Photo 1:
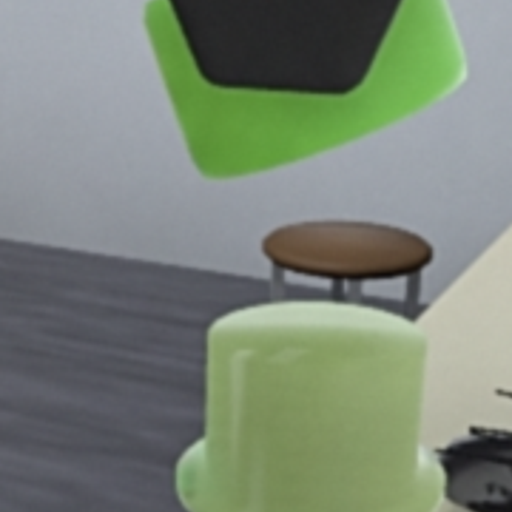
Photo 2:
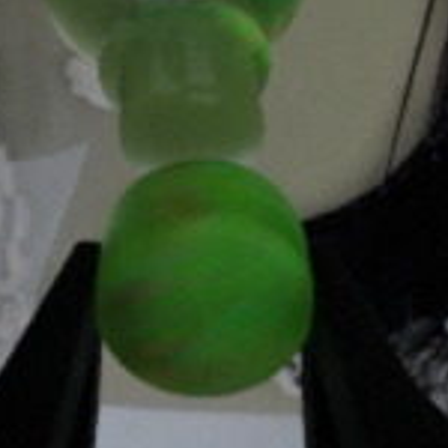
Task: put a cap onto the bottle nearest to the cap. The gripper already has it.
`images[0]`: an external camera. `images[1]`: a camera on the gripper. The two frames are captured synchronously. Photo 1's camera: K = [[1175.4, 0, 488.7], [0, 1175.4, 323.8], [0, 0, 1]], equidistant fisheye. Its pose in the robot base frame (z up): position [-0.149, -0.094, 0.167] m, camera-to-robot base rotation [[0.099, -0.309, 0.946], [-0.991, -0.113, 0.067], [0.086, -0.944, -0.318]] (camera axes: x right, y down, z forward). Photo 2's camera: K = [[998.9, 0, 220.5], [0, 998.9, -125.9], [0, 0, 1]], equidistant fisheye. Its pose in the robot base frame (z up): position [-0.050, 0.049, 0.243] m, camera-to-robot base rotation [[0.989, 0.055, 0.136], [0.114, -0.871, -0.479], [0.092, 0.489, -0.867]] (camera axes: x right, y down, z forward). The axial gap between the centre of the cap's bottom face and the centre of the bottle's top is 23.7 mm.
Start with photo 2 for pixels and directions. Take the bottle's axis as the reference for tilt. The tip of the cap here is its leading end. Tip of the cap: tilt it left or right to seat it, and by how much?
Left by 2°
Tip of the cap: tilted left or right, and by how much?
Right by 2°
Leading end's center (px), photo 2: (203, 248)
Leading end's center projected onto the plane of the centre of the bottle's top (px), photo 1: (322, 335)
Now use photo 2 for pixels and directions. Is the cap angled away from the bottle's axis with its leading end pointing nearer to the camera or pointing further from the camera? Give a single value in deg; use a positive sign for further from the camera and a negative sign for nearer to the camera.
24
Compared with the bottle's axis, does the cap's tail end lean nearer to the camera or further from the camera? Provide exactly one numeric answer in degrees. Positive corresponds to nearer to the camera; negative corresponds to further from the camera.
24
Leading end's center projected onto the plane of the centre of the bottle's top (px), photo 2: (191, 138)
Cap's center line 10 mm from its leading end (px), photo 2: (203, 280)
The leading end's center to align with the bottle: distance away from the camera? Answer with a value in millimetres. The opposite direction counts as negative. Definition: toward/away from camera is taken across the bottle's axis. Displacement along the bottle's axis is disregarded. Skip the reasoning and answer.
-0.5
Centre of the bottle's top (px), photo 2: (192, 136)
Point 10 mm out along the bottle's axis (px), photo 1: (322, 246)
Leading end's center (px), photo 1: (332, 120)
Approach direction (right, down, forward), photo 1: [-0.09, 0.94, 0.32]
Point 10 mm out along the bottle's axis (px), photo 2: (197, 180)
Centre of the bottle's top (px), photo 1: (318, 334)
